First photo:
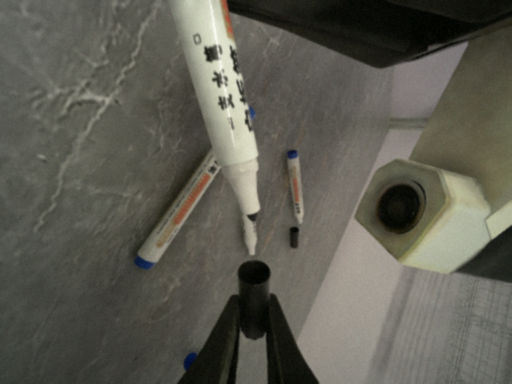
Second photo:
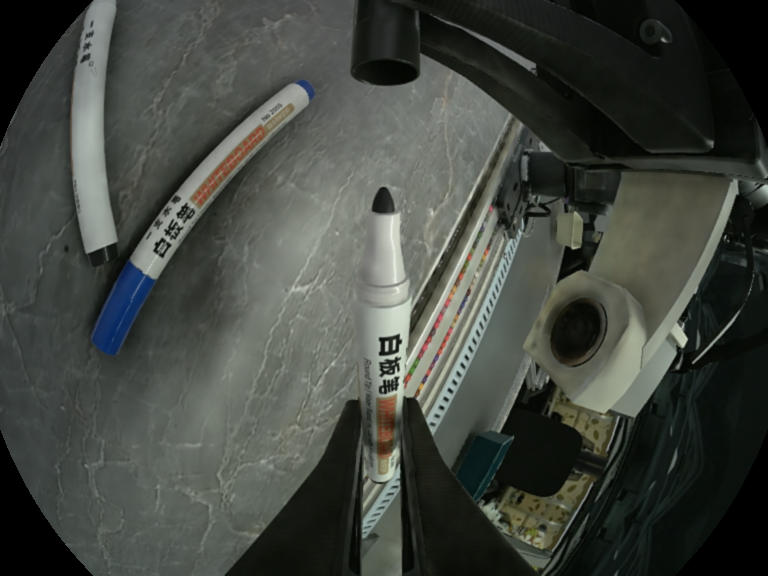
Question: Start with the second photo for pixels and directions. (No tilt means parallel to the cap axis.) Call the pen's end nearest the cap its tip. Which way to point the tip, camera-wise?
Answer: Away from the camera.
